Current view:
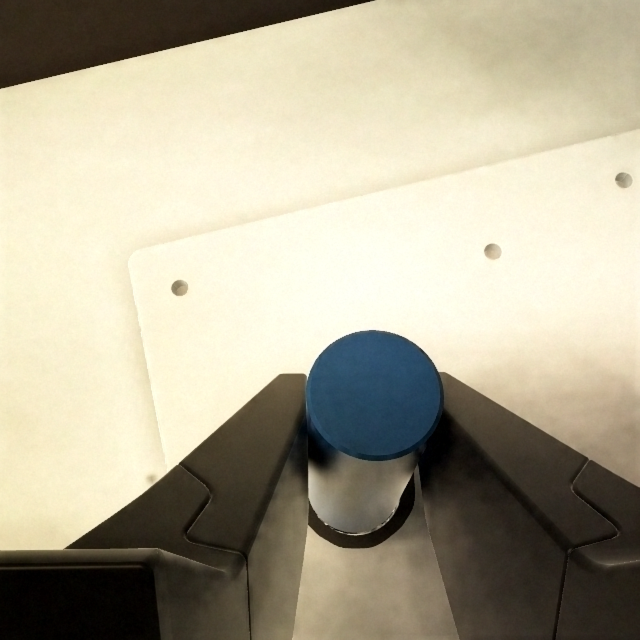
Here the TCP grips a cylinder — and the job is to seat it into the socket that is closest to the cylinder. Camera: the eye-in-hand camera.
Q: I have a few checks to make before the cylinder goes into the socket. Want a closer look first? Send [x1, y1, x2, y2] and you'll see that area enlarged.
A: [240, 350, 460, 570]
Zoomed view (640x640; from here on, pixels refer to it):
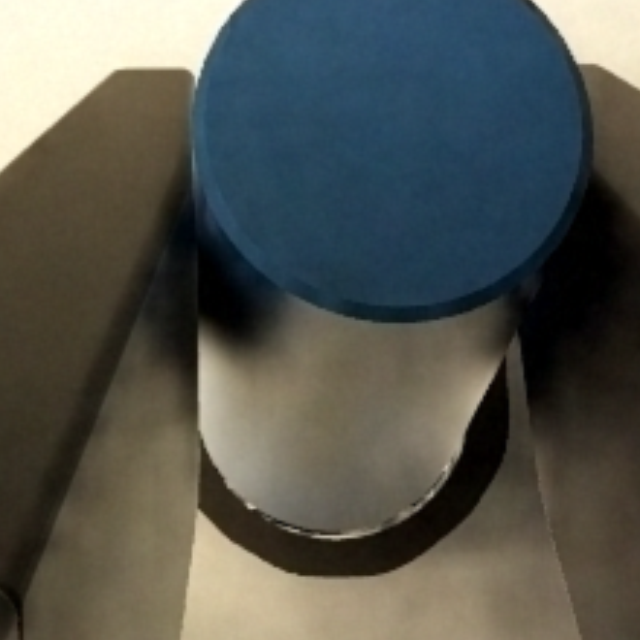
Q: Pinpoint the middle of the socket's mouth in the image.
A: (333, 397)
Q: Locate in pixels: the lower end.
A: (329, 395)
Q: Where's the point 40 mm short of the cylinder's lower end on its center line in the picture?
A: (377, 190)
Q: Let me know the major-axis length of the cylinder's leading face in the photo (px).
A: 271 px
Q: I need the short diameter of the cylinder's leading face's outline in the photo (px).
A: 264 px
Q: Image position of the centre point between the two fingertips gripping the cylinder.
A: (321, 167)
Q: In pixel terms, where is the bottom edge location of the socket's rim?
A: (335, 540)
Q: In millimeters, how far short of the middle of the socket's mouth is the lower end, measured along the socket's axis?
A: Unclear when looking along the axis: roughly 4 to 20 mm. A look from the side would help.
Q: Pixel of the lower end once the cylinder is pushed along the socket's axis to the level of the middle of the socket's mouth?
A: (329, 398)
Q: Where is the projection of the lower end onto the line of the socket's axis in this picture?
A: (334, 394)
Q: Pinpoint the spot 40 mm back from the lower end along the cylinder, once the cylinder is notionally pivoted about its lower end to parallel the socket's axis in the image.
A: (333, 366)
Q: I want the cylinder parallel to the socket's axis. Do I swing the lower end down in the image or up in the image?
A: Up
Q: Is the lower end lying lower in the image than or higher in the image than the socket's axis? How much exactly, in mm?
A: 0 mm
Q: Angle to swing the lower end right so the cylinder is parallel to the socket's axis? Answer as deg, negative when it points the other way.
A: 3
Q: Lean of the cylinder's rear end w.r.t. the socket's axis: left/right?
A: Right
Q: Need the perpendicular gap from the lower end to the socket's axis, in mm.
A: 0 mm
